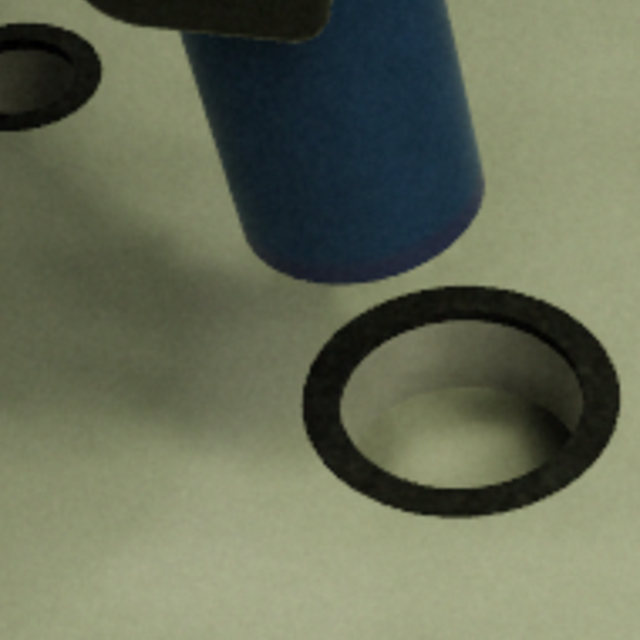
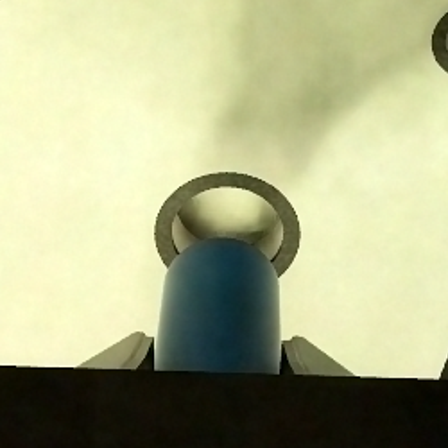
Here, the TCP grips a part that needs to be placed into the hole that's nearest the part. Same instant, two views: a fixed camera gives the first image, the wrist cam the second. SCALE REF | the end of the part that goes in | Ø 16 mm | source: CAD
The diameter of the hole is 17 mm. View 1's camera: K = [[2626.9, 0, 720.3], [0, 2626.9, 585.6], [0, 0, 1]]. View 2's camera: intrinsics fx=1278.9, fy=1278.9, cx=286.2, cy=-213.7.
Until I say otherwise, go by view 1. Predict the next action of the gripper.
Tilt the part's rear end 8 deg right, pivoting on its leading end. Move the part 0.0055 m right. Then guide it straight in.
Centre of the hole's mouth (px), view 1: [461, 396]
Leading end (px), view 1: [364, 203]
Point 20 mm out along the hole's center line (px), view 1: [449, 184]
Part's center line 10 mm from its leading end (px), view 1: [331, 83]
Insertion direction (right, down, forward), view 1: [-0.04, 0.63, 0.78]
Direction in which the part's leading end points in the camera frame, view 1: [0.10, 0.63, 0.77]
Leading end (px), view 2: [221, 288]
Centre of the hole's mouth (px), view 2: [227, 235]
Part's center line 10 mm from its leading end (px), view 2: [219, 332]
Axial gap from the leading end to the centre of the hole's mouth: 0.0187 m
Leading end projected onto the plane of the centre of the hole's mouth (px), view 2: [226, 204]
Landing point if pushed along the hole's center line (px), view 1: [382, 400]
